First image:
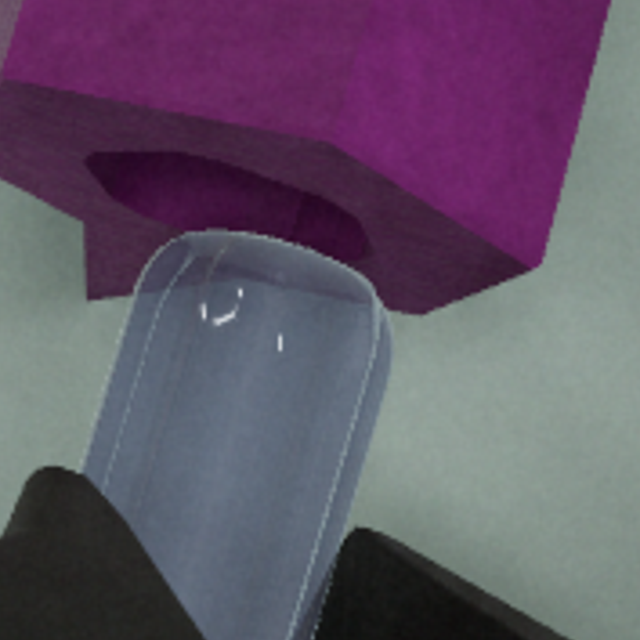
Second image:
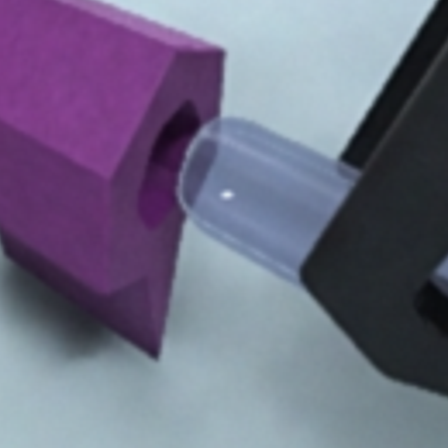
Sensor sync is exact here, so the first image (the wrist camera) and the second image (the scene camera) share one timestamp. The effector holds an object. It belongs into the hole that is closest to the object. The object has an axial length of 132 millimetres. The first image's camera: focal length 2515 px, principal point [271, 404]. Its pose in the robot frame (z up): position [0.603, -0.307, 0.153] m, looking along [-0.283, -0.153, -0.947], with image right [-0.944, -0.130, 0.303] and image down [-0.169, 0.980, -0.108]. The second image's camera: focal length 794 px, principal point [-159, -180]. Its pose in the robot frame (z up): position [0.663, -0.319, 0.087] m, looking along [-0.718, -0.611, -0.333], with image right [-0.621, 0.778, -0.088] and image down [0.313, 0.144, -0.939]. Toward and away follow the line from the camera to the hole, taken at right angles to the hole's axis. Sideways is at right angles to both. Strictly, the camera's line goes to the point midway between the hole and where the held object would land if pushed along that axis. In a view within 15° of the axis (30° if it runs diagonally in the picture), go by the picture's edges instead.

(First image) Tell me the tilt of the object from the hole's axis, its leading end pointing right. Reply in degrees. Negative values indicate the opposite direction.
1
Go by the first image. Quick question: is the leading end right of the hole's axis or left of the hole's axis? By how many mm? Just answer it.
Right, 5 mm
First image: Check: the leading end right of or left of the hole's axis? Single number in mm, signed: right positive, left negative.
5
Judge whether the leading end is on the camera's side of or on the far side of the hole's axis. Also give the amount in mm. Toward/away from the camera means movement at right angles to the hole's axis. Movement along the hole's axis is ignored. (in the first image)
Far side, 3 mm
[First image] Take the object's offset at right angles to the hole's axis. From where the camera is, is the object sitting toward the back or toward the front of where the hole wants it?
back
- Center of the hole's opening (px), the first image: [230, 207]
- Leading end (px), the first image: [286, 252]
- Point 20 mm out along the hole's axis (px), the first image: [149, 485]
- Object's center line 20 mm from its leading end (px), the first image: [204, 526]
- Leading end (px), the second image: [192, 159]
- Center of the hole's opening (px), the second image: [170, 165]
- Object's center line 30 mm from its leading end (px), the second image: [414, 273]
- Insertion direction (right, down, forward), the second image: [-0.68, -0.19, 0.71]
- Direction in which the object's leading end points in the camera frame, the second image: [-0.67, -0.21, 0.71]
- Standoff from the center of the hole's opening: 1 mm
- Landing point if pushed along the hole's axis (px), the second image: [185, 155]
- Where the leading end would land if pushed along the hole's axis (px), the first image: [291, 236]
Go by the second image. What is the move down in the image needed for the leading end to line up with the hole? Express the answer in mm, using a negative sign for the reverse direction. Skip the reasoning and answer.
2
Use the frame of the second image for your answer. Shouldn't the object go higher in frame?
No
